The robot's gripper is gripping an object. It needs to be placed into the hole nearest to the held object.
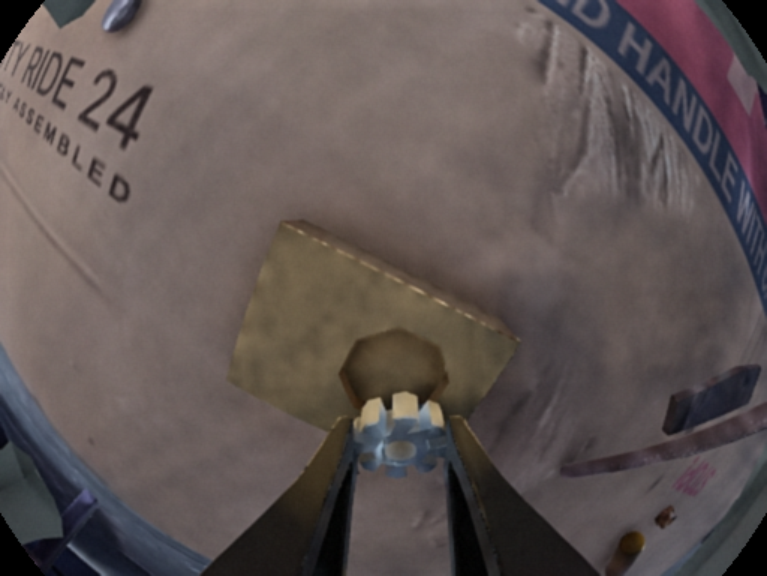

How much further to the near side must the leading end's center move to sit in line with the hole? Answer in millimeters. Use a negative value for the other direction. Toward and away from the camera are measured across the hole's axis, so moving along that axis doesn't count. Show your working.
Leading end at (400, 425), hole at (394, 379)
Gap along the axis ≈ 4.1 mm
Pushed straight in, it lands at (399, 418)
Its miss has a component of 39.7 px to the far side
Scale that way ≈ 2.32 px/mm
Offset = 39.7 / 2.32 = 17.1 mm
So: +17.1
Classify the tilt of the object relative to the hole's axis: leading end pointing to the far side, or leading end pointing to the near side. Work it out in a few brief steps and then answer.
If it were straight, the object would be seen about 39° from end-on
It's seen about 46° from end-on
Its rear end leans 46 - 39 = 7° to the far side, so its leading end points to the near side
So: near side
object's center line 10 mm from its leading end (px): (400, 447)
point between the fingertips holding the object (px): (400, 429)
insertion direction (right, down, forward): [0.03, -0.23, 0.97]
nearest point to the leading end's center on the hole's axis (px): (394, 385)
